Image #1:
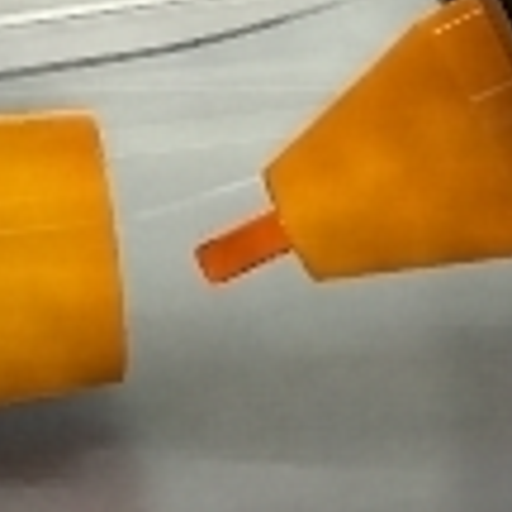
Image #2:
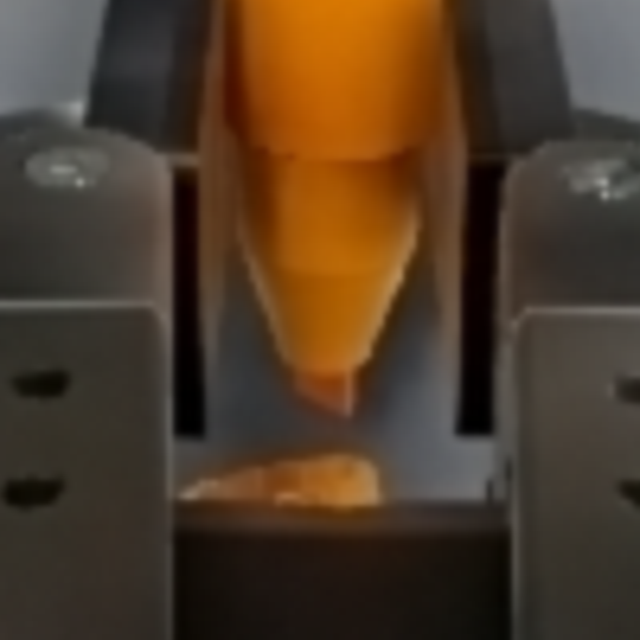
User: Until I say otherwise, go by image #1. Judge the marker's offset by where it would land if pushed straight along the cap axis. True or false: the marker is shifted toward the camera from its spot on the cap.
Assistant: True
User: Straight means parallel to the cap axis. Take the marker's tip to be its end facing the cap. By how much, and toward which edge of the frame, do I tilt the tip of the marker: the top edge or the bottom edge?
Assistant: 18° toward the top edge
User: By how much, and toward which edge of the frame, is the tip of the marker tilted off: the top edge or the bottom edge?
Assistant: 18° toward the bottom edge
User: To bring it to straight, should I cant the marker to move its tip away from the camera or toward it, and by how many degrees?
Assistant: Tip toward the camera, 16°
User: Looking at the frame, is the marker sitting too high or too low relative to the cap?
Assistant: Too low
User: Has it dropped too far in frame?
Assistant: Yes
